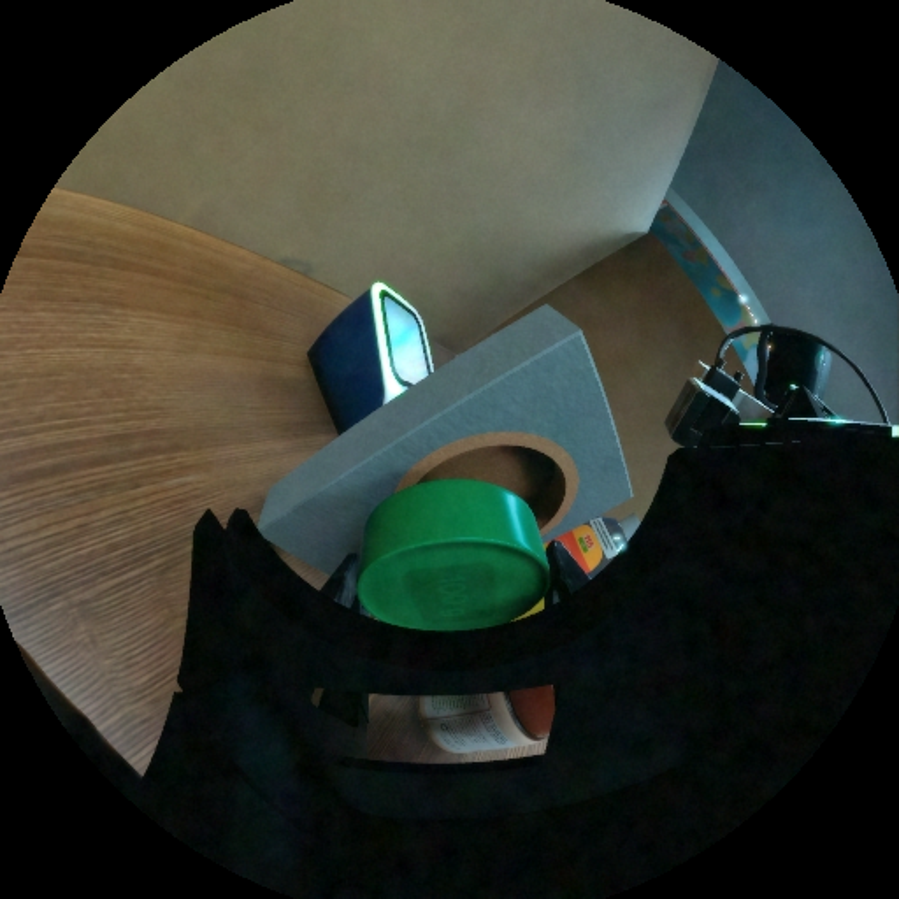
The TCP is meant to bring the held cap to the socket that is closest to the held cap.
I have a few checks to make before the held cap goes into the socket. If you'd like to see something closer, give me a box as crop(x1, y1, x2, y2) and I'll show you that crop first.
crop(220, 220, 660, 660)
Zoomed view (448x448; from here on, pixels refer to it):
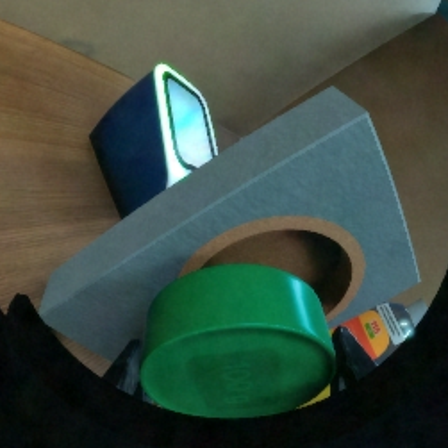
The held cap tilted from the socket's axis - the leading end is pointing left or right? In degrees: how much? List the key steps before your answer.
Leading end at [234, 330]
20 mm back along its center line: [238, 376]
If it were straight, that would be at [241, 377]
The difference has a component of 2.8 px left
At about 2.94 px/mm, that's 2.8 / 2.94 = 1.0 mm
Its back end leans asin(1.0 / 20) = 3° that way, so its leading end points right
So: Right, 3°
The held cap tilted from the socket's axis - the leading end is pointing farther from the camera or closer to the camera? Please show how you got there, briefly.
Leading end at [234, 330]
20 mm back along its center line: [238, 376]
If it were straight, that would be at [241, 377]
The difference has a component of 2.2 px closer to the camera
At about 1.24 px/mm, that's 2.2 / 1.24 = 1.8 mm
Its back end leans asin(1.8 / 20) = 5° that way, so its leading end points farther from the camera
So: Farther
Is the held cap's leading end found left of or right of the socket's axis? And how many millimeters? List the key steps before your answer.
Leading end at [234, 330], socket at [273, 294]
Gap along the axis ≈ 14.6 mm
Pushed straight in, it lands at [230, 300]
Its miss has a component of 43.4 px left
Scale that way ≈ 2.47 px/mm
Offset = 43.4 / 2.47 = 17.6 mm
So: Left, 17.6 mm
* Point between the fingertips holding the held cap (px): [236, 347]
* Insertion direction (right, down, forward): [-0.12, -0.64, 0.76]
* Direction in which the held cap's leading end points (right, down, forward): [-0.06, -0.58, 0.81]
